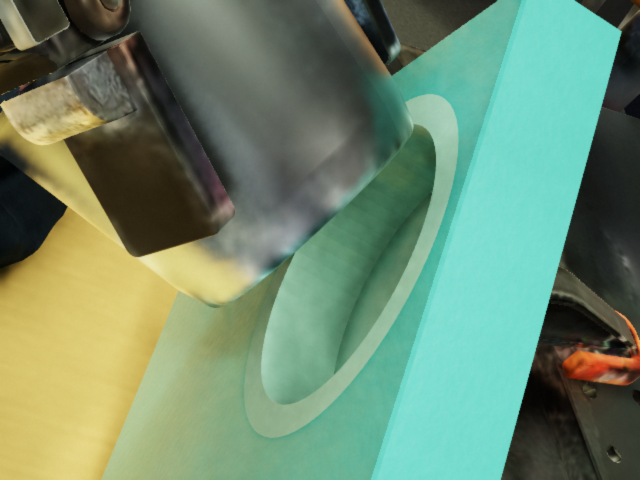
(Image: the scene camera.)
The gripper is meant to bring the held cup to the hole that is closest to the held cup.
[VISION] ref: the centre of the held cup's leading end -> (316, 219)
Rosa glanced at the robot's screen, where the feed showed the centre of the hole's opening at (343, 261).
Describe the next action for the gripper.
Swing the held cup's tail end 19° down in the image and 13° closer to the camera, pivoting on its leading end. Move the held cup 5.1 mm down in the image and 5.2 mm farther from the camera. Then slide it straight in.
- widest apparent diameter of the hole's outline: 313 px
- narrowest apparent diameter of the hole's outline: 105 px
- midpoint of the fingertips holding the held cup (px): (303, 184)
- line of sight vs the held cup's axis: 86°
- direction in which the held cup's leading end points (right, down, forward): [0.67, 0.73, 0.09]
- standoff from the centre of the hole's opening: 11.6 mm
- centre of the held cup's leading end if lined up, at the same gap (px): (298, 237)
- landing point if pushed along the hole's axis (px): (361, 244)
